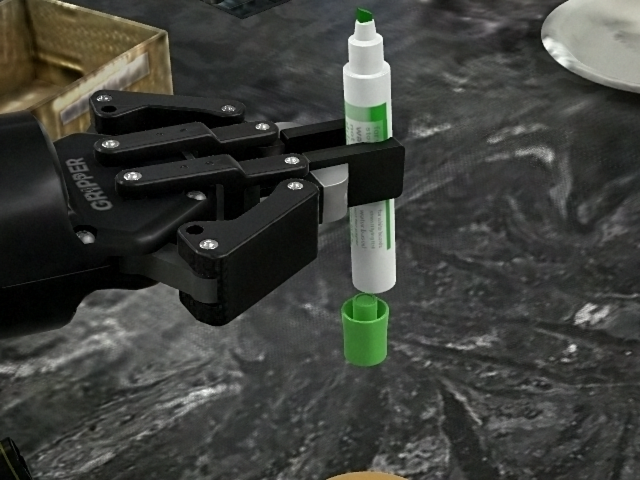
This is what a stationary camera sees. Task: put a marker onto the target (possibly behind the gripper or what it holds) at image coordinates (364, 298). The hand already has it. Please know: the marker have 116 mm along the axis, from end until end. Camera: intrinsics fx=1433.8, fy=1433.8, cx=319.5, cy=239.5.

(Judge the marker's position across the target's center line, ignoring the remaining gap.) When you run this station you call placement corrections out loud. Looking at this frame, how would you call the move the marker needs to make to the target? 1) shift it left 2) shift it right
1
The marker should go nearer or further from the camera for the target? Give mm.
Nearer, 2.4 mm.
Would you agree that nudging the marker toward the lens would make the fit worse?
No
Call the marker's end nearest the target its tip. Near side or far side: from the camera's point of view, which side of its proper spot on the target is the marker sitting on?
Far side
